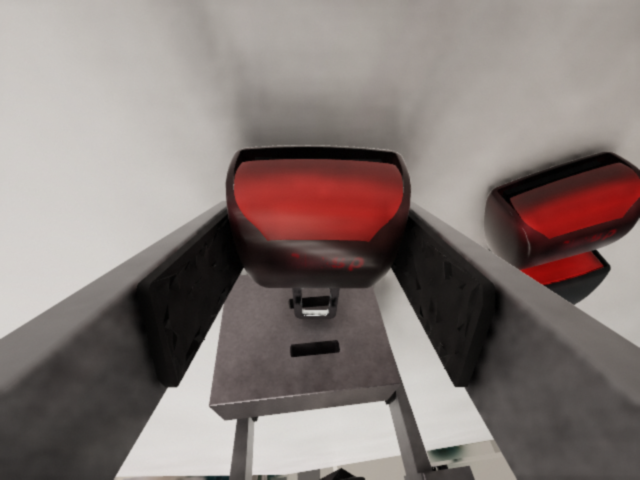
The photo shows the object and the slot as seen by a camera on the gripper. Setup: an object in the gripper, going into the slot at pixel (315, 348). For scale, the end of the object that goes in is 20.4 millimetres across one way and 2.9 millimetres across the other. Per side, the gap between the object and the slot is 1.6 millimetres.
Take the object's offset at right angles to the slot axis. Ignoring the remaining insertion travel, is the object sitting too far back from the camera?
Yes.
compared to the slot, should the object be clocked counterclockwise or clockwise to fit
counterclockwise
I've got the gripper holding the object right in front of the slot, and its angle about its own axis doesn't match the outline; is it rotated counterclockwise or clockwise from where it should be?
It's rotated 5.9° clockwise from where it should be.
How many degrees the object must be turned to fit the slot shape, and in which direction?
5.9° counterclockwise
